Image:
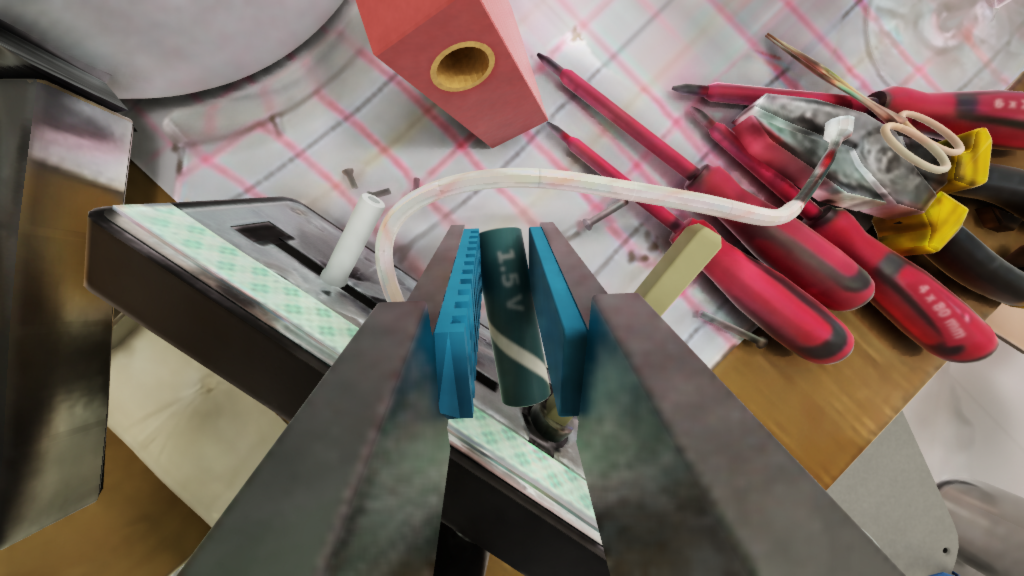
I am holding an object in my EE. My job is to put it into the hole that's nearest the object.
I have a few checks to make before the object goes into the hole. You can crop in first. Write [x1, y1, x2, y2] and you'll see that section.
[250, 0, 720, 470]
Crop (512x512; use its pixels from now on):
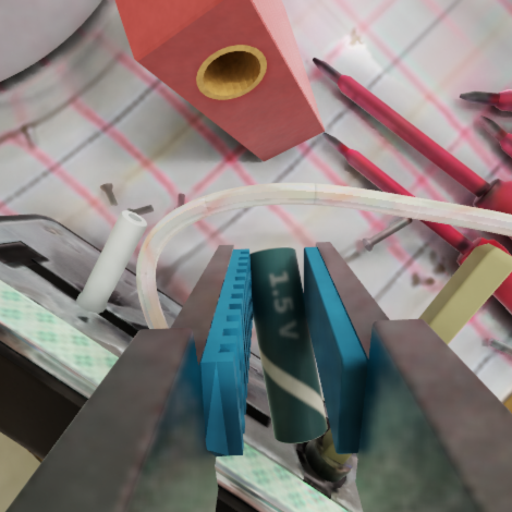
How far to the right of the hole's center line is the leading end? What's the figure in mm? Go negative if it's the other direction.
-5
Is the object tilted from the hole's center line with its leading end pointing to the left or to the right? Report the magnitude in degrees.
8 degrees right
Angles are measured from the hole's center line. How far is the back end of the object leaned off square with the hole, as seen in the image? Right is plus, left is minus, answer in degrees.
-8°
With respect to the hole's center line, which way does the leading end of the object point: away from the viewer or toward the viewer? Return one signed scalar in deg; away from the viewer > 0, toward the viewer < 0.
1
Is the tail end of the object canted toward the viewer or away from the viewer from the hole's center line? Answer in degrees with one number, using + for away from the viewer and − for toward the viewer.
-1
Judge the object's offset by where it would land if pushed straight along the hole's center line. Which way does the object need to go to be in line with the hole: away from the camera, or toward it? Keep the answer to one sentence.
It needs to go toward the camera.
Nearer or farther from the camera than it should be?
farther
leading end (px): [269, 253]
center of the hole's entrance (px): [232, 74]
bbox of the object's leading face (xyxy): [242, 245, 295, 259]
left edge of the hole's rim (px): [204, 85]
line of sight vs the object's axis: 79 degrees
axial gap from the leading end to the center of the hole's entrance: 45 mm
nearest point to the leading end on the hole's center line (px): [288, 245]
